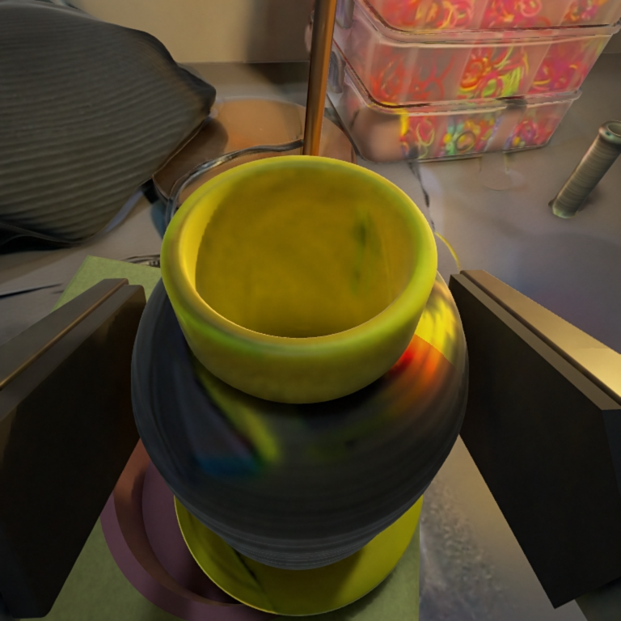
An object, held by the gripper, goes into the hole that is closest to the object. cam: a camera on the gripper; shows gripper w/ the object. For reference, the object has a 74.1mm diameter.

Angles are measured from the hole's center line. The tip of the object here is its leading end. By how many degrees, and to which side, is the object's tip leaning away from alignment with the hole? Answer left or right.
4 degrees, right
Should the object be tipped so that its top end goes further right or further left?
right
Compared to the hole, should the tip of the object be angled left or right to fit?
Left.
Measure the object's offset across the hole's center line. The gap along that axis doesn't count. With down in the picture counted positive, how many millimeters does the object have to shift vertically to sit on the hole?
-3.0 mm
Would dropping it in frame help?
No
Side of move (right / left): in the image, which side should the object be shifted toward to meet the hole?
Left
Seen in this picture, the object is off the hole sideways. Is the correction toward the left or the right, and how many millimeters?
Toward the left, 17.1 mm
